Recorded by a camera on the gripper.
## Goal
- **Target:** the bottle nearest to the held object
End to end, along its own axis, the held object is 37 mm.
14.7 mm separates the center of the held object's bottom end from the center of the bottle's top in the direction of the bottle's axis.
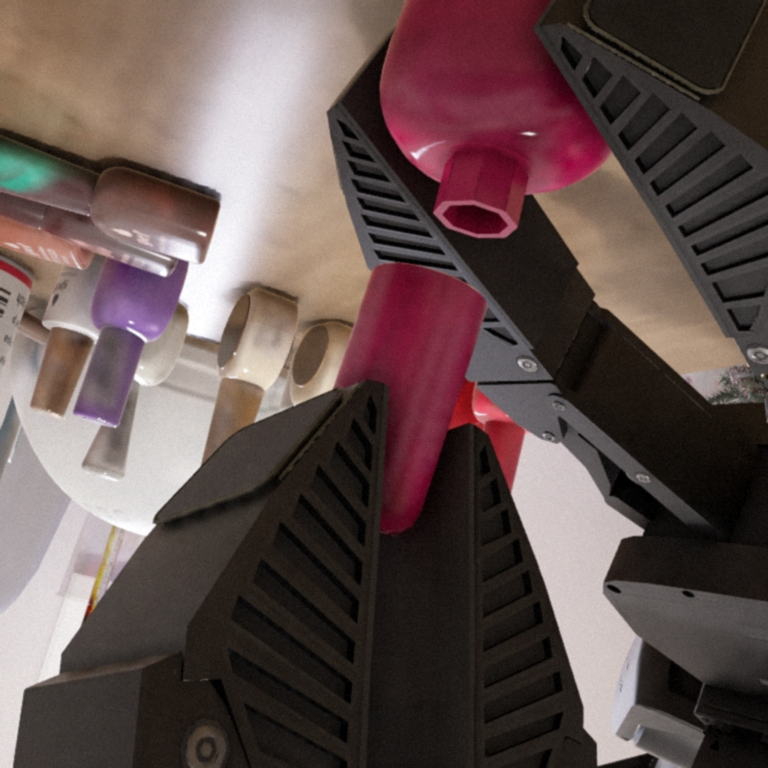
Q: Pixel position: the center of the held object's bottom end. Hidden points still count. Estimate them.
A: (430, 285)
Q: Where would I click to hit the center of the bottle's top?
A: (475, 220)
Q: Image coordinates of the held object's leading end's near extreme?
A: (433, 268)
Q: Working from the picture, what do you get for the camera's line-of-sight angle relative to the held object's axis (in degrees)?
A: 74°
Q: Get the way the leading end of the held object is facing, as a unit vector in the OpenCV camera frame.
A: [0.31, -0.94, 0.16]
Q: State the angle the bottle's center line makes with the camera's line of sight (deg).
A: 66°
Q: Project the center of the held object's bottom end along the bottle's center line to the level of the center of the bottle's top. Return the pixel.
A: (453, 197)
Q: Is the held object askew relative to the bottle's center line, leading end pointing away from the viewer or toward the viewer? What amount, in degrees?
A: toward, 4°
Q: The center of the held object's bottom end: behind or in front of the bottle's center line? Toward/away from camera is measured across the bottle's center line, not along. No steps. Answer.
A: in front
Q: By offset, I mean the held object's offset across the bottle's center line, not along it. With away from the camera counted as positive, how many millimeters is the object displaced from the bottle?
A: -6.3 mm
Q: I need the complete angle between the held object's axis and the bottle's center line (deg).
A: 6°
